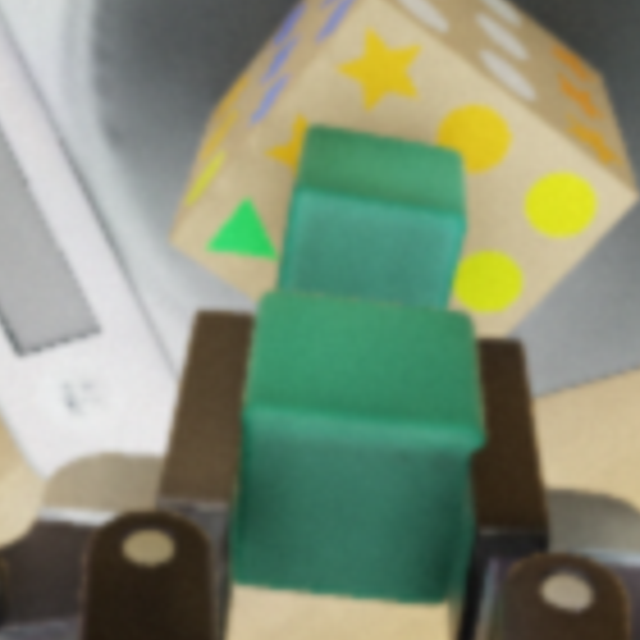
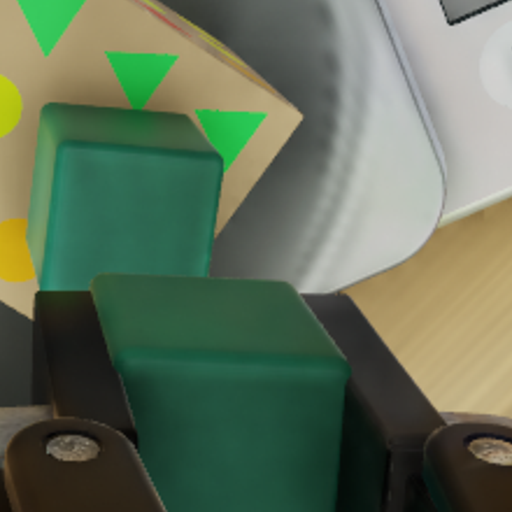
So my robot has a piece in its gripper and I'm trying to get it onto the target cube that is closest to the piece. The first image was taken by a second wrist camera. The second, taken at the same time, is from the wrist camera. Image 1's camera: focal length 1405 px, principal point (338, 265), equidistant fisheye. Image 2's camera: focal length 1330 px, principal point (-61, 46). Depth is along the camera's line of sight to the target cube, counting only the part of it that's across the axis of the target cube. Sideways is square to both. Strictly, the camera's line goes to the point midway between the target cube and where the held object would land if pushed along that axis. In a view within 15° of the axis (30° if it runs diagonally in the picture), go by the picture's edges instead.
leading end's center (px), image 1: (355, 383)
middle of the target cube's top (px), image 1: (365, 281)
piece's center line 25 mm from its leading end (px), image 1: (350, 515)
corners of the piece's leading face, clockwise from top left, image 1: (260, 281), (476, 307), (441, 474), (242, 452)
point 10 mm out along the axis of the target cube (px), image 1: (363, 316)
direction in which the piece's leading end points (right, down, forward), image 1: [0.03, -0.50, 0.86]
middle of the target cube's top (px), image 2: (133, 231)
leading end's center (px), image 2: (183, 368)
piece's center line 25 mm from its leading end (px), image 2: (226, 468)
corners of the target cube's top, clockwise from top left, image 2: (59, 143), (227, 157), (204, 315), (40, 302)
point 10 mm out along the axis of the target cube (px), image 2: (145, 255)
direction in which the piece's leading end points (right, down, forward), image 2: [0.00, -0.19, 0.98]
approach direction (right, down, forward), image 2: [-0.03, -0.21, 0.98]
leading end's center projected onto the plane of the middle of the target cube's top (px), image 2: (135, 264)
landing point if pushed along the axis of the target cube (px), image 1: (365, 249)

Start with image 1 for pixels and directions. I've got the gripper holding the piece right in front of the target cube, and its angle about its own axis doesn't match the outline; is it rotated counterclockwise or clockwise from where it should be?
It's rotated 3° counterclockwise from where it should be.

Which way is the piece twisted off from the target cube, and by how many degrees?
Counterclockwise, 3°

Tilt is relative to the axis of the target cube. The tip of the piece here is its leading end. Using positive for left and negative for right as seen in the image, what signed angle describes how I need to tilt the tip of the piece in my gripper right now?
-2°

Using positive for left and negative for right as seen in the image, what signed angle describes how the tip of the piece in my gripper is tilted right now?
2°

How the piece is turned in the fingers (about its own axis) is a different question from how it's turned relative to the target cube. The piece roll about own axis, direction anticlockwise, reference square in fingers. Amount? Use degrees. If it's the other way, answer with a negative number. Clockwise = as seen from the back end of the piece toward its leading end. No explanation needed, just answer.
-2

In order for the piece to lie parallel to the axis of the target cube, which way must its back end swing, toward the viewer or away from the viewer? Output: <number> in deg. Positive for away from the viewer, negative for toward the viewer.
-1

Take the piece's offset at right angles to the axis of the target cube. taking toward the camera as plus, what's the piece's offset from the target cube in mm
+5.4 mm

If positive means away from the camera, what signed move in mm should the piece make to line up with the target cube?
+5.4 mm

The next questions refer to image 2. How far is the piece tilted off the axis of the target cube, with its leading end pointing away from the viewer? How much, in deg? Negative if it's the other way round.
2

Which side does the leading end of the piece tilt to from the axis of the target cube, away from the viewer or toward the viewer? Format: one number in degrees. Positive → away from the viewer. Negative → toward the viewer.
2
